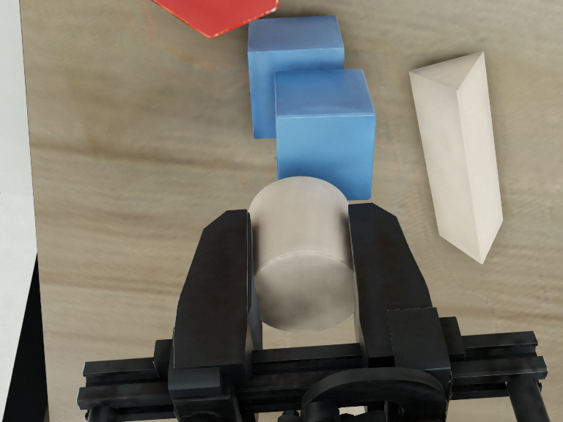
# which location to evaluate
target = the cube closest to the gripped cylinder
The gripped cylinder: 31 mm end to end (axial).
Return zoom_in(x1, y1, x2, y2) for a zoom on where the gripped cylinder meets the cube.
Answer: zoom_in(160, 20, 480, 340)
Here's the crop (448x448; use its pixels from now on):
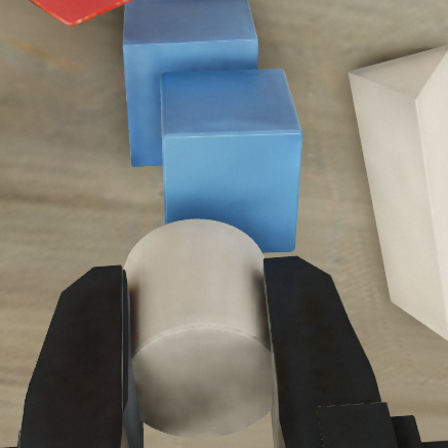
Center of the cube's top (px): [231, 196]
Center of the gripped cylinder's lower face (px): [195, 275]
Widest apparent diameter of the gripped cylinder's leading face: 144 px
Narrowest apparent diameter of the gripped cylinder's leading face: 110 px
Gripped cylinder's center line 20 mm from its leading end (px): [199, 344]
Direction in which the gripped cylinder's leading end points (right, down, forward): [-0.02, -0.63, 0.78]
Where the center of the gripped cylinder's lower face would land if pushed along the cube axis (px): [193, 255]
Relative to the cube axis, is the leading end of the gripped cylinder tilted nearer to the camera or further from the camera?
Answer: Nearer
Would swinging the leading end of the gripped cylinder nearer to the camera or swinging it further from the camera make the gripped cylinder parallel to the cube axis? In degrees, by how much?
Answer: 3.8° further
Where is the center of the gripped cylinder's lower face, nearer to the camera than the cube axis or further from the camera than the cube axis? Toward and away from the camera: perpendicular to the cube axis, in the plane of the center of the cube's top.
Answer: Further
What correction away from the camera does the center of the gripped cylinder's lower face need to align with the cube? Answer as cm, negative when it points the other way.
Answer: -1.31
